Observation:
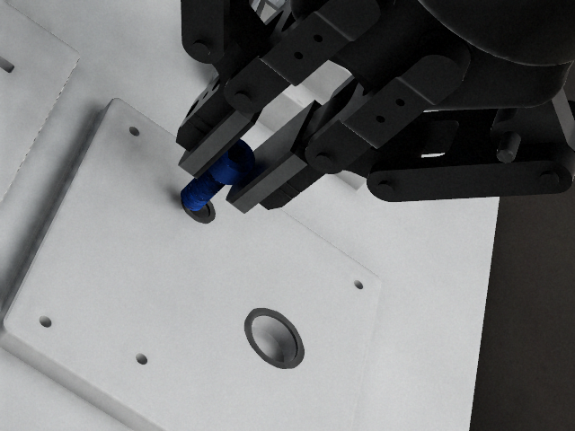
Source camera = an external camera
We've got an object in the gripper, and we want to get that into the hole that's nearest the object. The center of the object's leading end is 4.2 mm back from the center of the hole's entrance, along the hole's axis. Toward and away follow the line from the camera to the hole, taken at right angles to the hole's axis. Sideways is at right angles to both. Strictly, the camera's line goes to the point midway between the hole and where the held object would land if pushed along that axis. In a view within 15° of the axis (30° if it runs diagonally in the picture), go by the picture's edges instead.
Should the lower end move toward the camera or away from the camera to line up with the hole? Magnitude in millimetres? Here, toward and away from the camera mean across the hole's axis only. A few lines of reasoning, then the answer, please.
Lower end at [191, 199], hole at [198, 206]
Gap along the axis ≈ 4.2 mm
Pushed straight in, it lands at [183, 207]
Its miss has a component of 10.4 px toward the camera
Scale that way ≈ 2.0 px/mm
Offset = 10.4 / 2.0 = 5.2 mm
=> 5.2 mm away
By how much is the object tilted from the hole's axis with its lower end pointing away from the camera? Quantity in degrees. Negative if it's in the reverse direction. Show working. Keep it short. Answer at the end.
If it were straight, the object would be seen about 52° from end-on
It's seen about 44° from end-on
Its rear end leans 52 - 44 = 8° toward the camera, so its lower end points away from the camera
=> 8
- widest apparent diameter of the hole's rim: 28 px
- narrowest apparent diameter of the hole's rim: 17 px
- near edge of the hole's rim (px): [192, 213]
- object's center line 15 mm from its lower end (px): [215, 175]
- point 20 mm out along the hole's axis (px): [233, 169]
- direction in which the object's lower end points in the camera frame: [-0.54, 0.48, 0.69]
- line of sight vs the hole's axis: 52°
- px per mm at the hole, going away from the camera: 2.0
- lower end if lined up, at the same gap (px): [205, 199]
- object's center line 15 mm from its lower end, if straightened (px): [217, 171]
